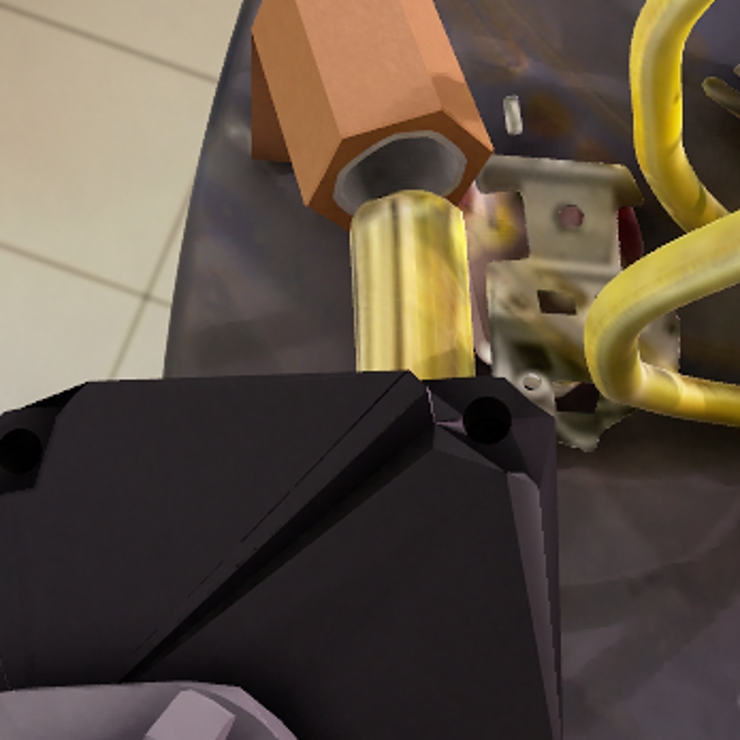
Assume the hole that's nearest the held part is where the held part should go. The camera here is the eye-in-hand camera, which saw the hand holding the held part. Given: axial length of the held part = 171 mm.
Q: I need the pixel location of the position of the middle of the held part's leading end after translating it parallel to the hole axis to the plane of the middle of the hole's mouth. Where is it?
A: (398, 178)
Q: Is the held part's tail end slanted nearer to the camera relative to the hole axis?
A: no
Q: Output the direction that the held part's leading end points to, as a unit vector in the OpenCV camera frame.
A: [-0.05, -0.98, 0.18]
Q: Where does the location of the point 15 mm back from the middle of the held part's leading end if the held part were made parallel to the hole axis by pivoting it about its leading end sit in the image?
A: (431, 271)
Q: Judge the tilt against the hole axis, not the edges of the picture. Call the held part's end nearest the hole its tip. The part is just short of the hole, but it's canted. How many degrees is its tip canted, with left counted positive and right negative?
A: -15.3°
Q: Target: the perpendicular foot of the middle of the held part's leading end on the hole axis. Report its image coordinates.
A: (406, 197)
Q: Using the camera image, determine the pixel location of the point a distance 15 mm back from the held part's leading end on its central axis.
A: (410, 287)
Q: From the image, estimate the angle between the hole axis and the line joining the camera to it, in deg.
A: 52.7
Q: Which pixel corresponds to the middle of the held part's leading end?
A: (405, 196)
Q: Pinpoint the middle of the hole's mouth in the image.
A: (400, 179)
